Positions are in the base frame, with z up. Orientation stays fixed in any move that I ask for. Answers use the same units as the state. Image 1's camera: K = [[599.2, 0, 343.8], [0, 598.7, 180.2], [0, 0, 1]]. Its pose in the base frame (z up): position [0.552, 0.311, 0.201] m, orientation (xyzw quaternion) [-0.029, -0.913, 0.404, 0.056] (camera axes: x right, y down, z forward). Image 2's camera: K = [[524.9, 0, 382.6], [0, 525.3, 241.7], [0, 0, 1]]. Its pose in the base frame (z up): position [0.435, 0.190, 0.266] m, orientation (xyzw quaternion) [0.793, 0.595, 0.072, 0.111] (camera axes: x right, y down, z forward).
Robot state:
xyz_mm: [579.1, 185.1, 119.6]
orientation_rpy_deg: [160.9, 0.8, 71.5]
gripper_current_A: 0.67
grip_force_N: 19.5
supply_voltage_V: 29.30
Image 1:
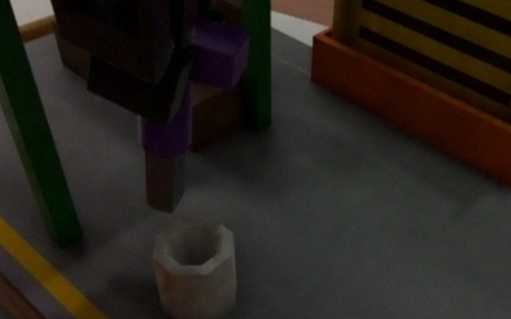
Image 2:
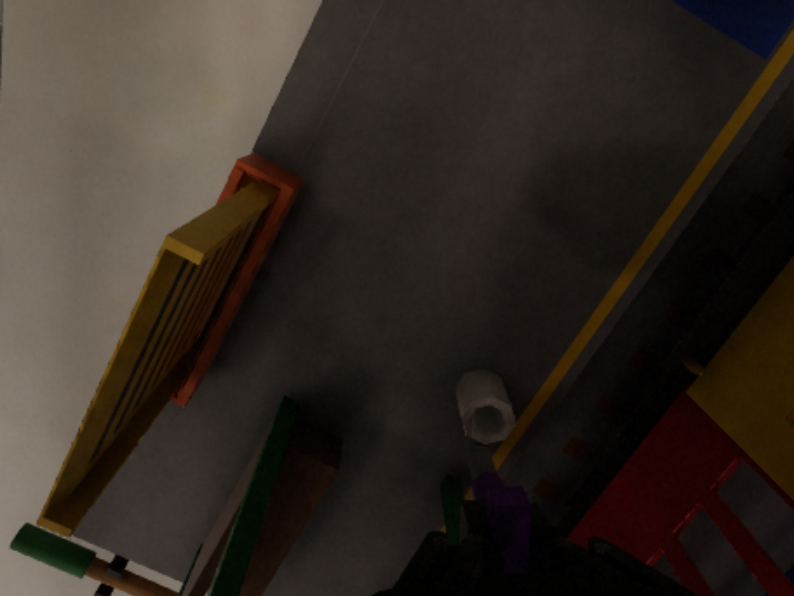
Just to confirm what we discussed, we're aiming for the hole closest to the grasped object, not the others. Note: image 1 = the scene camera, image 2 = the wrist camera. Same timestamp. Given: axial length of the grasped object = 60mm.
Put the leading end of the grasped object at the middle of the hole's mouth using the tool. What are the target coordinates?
[571.4, 193.5, 111.7]
